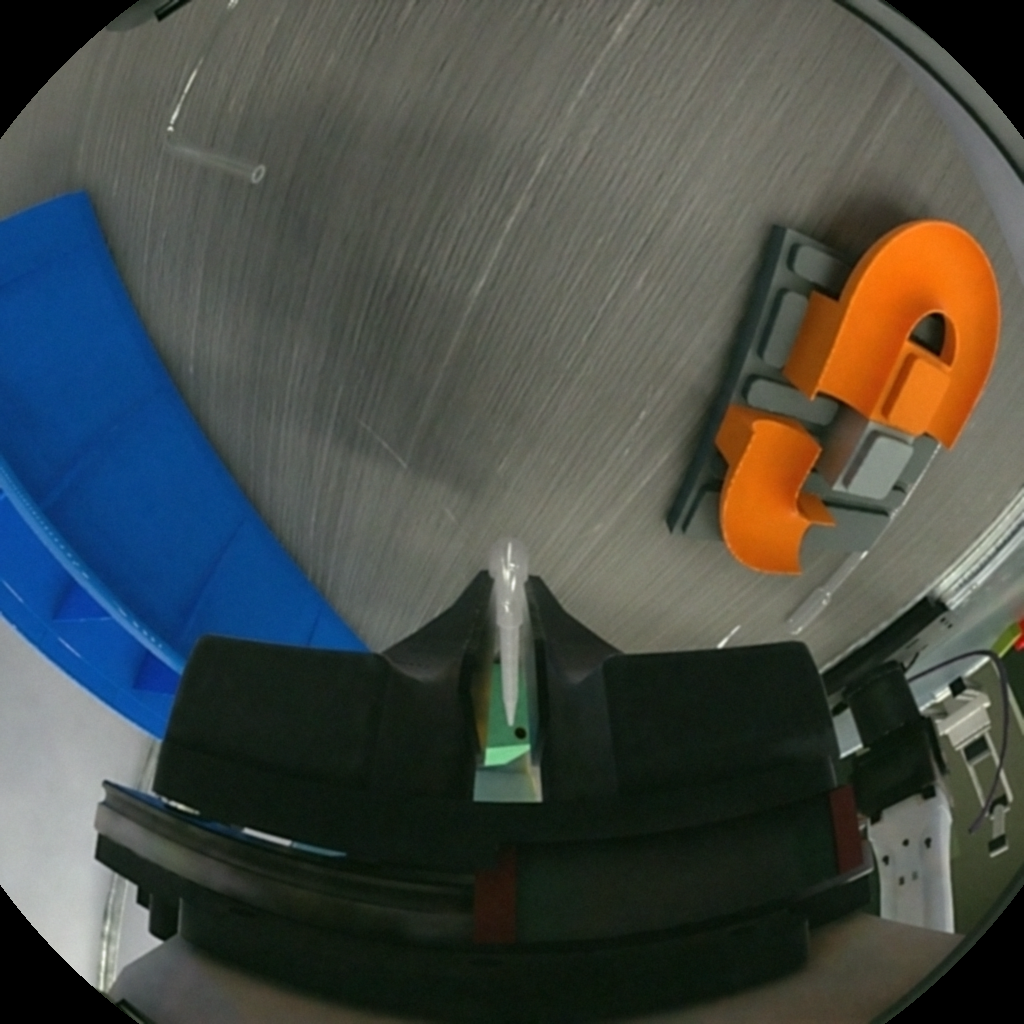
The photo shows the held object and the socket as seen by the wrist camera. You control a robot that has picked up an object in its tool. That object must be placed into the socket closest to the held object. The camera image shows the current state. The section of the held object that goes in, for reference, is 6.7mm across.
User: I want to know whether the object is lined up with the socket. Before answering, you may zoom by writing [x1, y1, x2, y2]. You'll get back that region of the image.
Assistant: [460, 670, 560, 770]
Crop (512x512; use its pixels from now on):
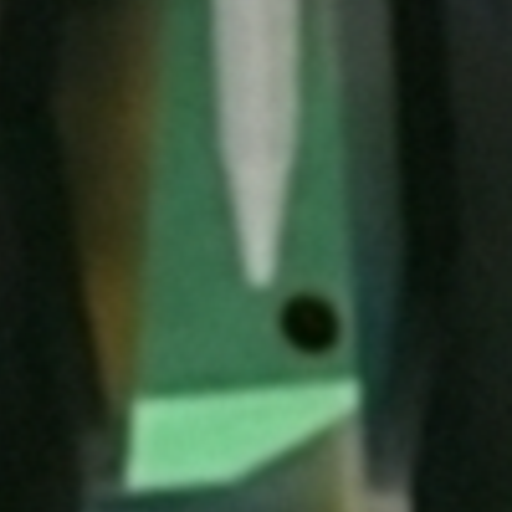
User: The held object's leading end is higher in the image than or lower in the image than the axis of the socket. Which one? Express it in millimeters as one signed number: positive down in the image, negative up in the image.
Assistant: -8
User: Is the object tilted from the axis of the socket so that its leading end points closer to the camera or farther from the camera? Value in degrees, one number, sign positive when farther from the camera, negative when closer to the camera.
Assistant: +19
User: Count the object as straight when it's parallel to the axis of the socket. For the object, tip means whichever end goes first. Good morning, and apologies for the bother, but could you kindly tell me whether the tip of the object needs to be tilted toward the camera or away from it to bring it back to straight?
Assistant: Toward
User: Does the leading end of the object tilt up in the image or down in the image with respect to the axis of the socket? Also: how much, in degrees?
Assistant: down, 15 deg
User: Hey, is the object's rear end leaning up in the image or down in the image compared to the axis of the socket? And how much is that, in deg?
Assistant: up, 15 deg
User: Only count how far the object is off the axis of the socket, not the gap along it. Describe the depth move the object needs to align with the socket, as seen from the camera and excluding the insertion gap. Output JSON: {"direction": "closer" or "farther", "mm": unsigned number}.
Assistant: {"direction": "farther", "mm": 3}
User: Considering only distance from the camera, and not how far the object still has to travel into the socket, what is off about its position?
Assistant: It is too close to the camera
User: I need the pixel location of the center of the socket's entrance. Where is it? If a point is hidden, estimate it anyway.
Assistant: [310, 323]
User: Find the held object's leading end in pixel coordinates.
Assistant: [259, 274]
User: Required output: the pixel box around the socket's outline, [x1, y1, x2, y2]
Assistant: [280, 293, 339, 353]
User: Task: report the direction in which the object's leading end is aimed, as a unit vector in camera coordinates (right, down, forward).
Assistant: [0.00, 0.73, 0.68]
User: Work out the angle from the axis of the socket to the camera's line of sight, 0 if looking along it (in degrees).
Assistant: 31 deg
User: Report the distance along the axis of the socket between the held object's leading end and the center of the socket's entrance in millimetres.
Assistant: 2 mm
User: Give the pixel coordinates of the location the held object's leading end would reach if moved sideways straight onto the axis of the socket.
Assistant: [319, 317]
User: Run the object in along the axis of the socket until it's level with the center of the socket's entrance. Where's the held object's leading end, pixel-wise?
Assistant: [251, 281]
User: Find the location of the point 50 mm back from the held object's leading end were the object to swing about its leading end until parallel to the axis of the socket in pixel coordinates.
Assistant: [469, 111]
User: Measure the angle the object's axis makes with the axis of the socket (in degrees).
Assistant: 24 deg
